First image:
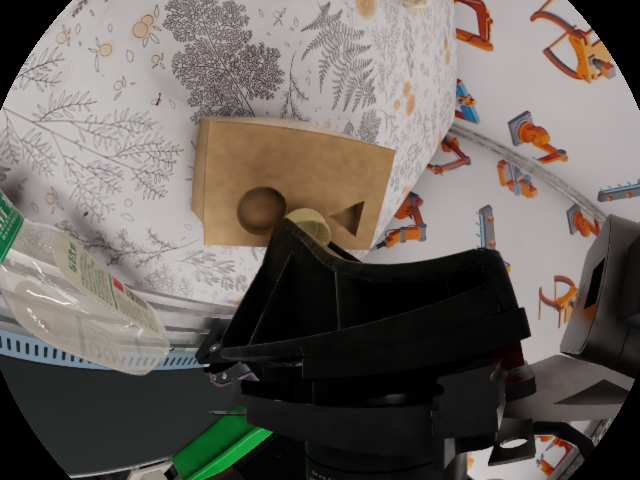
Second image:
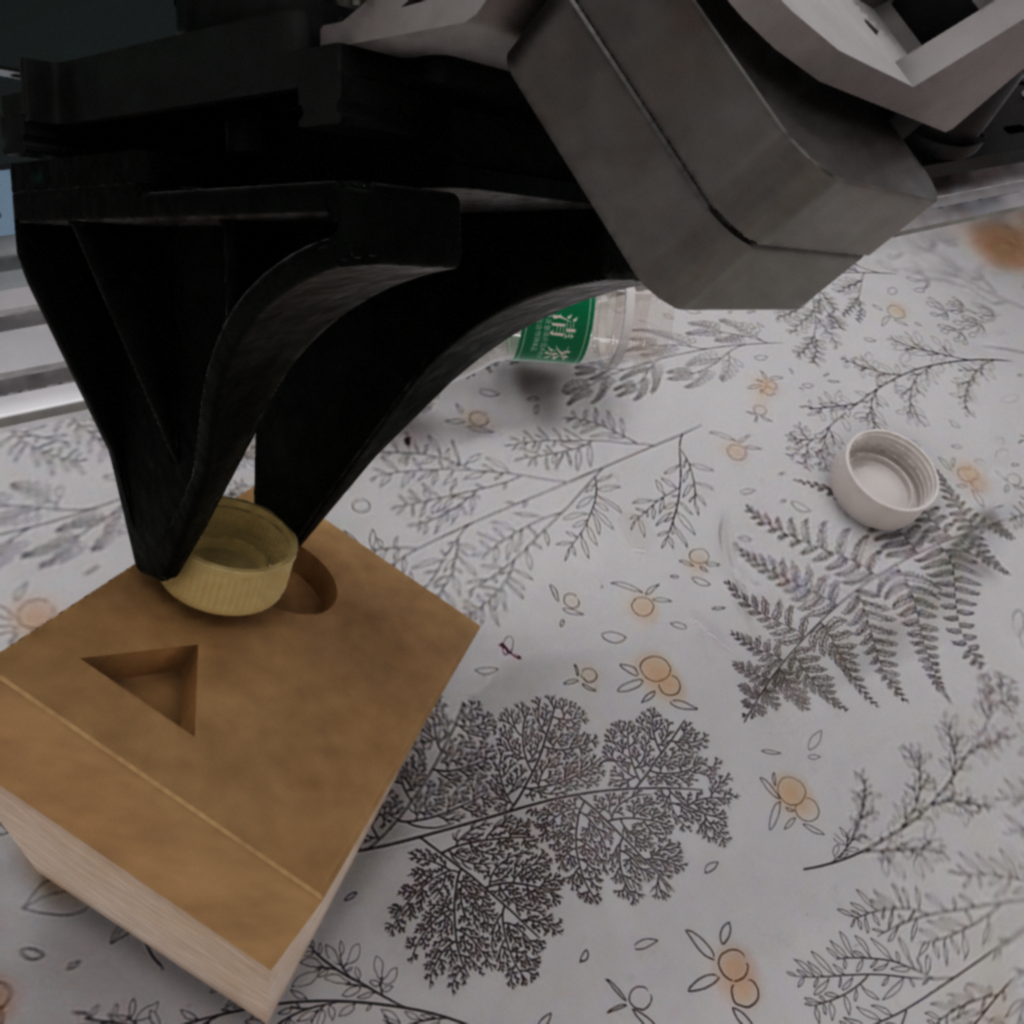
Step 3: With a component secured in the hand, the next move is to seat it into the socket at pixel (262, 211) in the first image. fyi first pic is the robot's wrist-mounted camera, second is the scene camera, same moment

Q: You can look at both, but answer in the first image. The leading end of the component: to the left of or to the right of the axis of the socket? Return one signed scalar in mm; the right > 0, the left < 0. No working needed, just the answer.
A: +19.5
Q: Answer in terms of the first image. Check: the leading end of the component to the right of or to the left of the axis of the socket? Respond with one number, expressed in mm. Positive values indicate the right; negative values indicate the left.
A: +19.5
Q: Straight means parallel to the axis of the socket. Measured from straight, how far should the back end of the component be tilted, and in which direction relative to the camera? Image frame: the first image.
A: 12°, toward the camera
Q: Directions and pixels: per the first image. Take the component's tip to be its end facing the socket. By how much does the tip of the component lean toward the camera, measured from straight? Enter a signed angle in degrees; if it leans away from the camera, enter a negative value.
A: 12°
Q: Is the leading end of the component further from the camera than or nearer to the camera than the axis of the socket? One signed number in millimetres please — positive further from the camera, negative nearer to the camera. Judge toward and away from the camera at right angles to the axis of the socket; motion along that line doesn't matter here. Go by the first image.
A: +16.8
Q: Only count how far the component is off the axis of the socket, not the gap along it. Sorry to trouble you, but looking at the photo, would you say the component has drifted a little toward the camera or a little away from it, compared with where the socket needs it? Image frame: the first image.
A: away
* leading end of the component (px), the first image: (301, 227)
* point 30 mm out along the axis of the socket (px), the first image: (265, 231)
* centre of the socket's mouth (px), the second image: (281, 571)
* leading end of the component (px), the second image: (220, 578)
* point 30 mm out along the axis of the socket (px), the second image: (333, 482)
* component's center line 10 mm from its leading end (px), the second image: (229, 544)
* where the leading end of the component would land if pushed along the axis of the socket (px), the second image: (212, 593)
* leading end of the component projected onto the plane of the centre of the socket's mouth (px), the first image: (299, 224)
